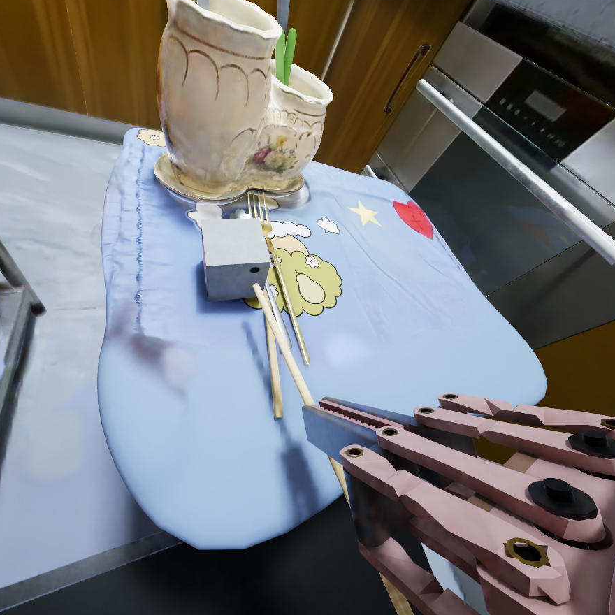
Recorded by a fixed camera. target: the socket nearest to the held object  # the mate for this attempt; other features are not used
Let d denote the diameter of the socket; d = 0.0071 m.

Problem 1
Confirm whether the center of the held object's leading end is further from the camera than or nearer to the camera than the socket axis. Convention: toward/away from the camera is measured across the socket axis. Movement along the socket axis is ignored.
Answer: Further

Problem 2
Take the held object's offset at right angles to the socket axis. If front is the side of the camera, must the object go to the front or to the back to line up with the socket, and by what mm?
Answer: To the front, 5.7 mm.

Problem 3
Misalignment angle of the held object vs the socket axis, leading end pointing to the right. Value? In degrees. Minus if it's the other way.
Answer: -10

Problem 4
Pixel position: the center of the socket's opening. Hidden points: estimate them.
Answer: (254, 270)

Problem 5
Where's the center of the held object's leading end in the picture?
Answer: (255, 284)

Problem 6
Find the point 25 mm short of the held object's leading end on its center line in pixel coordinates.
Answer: (266, 310)

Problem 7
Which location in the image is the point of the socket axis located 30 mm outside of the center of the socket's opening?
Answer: (262, 301)

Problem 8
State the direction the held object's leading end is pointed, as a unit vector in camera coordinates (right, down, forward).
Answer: [-0.39, -0.78, 0.48]

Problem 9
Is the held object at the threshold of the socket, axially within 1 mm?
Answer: No

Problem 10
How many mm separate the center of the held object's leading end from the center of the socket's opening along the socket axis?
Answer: 10.2 mm

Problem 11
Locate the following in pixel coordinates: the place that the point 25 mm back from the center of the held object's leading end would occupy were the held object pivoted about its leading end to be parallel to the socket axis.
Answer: (261, 312)

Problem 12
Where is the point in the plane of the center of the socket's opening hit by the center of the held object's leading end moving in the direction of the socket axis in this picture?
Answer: (252, 274)
